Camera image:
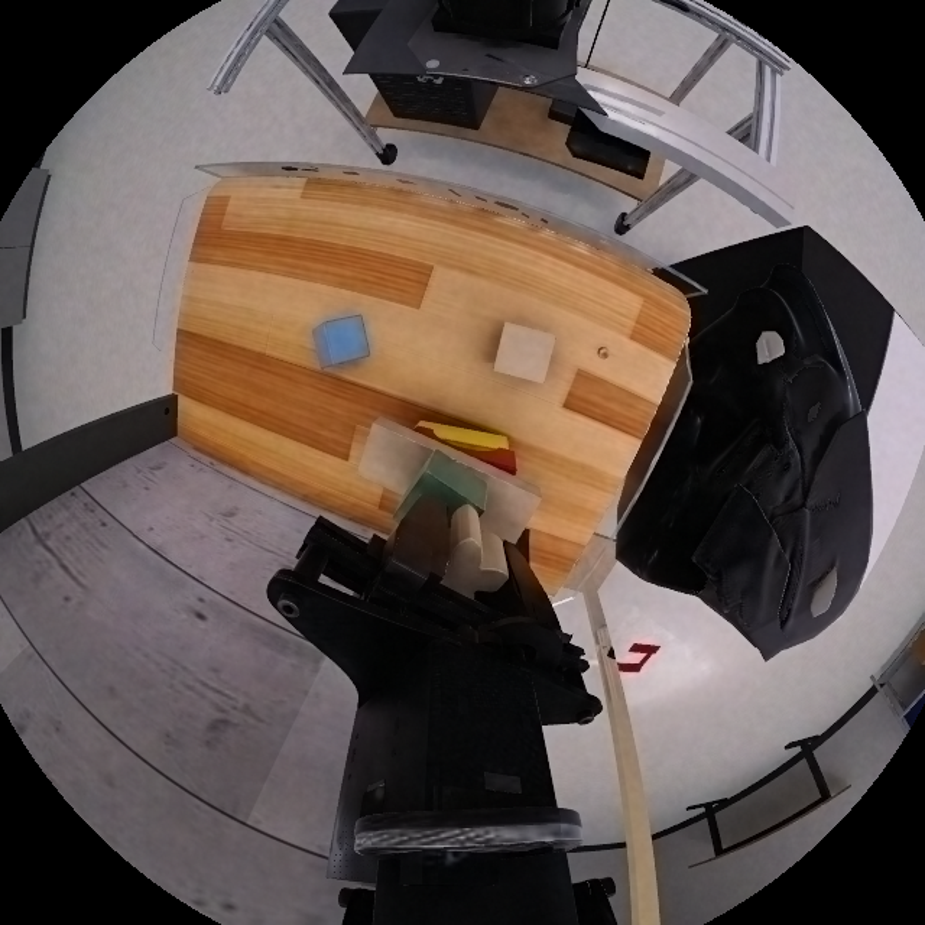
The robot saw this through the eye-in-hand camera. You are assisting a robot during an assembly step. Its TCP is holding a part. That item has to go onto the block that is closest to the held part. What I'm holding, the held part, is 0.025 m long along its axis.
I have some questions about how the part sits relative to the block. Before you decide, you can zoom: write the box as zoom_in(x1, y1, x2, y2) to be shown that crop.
zoom_in(350, 370, 580, 600)
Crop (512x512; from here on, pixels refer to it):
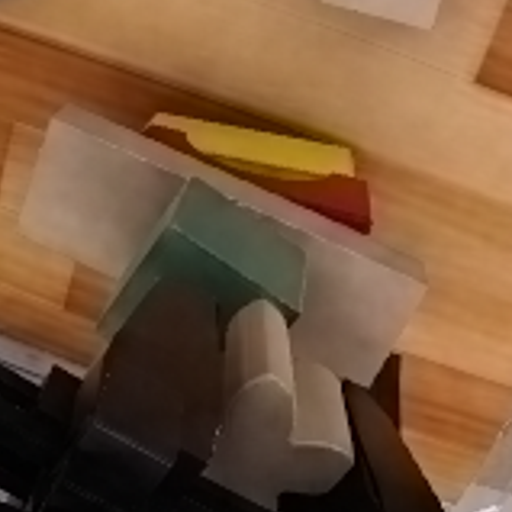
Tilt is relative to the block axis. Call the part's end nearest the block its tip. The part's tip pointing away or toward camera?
away
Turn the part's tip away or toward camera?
toward
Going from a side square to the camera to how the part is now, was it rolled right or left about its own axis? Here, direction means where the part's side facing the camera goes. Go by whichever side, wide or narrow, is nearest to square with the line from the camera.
Left
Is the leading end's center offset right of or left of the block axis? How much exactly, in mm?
12.0 mm right
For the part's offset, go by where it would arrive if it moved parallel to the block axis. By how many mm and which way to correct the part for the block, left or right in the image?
12.0 mm left
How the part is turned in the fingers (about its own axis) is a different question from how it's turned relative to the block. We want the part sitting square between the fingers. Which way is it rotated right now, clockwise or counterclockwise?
Right now it's rotated clockwise, by 19°.
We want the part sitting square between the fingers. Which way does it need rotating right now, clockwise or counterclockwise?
It needs rotating counterclockwise, by 19°.
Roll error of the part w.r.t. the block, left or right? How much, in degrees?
19° right
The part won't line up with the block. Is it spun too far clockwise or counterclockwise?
It's spun 19° too far clockwise.
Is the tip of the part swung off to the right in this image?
No.
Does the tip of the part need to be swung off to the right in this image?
Yes.
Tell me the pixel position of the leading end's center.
(249, 377)
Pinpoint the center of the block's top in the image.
(193, 327)
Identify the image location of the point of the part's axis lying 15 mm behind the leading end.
(251, 427)
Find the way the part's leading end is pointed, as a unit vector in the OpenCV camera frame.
[-0.02, -0.34, 0.94]
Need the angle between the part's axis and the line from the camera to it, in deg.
32
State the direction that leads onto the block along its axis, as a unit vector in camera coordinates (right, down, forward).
[0.11, -0.35, 0.93]
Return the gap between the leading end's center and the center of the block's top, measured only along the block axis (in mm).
8.6
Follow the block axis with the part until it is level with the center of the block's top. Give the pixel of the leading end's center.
(254, 352)
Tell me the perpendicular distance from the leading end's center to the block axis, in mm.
12.1
